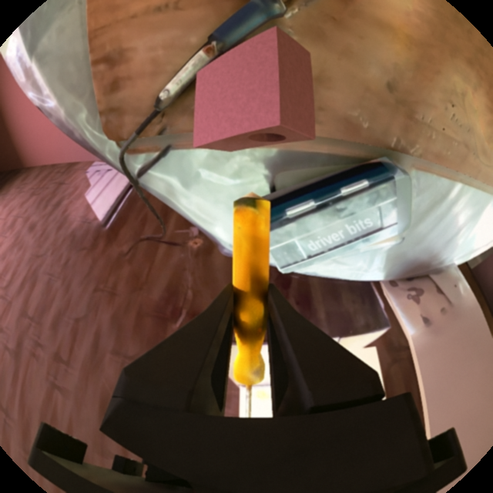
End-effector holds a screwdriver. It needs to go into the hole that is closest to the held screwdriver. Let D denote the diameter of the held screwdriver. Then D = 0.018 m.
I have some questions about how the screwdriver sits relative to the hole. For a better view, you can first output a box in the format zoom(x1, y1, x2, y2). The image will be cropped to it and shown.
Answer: zoom(110, 100, 390, 380)
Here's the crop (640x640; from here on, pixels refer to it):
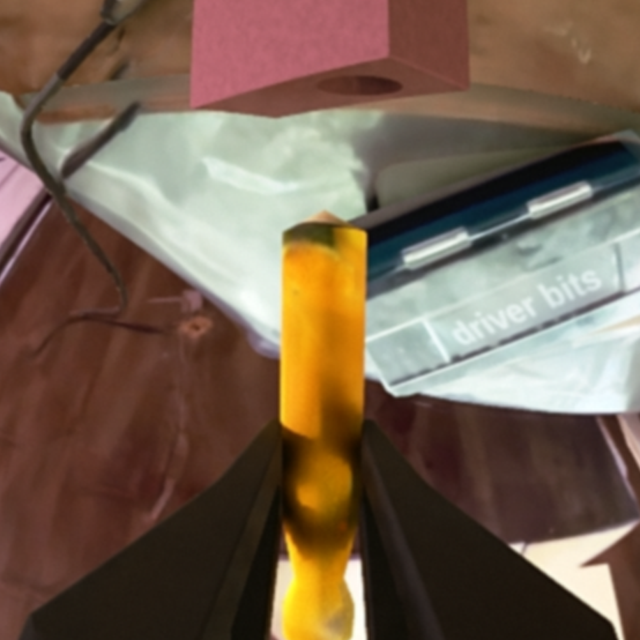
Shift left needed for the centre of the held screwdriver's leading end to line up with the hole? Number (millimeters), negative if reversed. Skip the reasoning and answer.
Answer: -7.3
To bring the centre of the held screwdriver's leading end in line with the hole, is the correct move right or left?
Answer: Right
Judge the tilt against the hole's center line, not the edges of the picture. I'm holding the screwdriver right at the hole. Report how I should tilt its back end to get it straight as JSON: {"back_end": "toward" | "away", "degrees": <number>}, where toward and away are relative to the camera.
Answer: {"back_end": "away", "degrees": 11}
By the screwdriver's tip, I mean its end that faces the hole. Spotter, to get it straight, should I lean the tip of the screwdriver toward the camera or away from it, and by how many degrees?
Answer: Toward the camera, 11°
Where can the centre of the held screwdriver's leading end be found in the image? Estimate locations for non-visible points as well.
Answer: (324, 209)
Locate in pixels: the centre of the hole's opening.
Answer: (359, 86)
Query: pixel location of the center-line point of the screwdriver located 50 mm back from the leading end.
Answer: (321, 438)
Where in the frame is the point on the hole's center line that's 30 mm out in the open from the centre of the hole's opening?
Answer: (358, 221)
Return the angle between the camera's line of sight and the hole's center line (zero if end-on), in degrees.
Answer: 76 degrees
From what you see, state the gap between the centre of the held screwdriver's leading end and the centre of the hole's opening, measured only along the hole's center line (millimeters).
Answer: 27.6 mm
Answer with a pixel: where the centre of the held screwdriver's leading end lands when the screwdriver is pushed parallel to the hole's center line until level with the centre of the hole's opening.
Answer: (325, 85)
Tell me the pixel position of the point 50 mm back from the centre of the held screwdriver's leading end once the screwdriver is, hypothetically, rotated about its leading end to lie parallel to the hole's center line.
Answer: (321, 424)
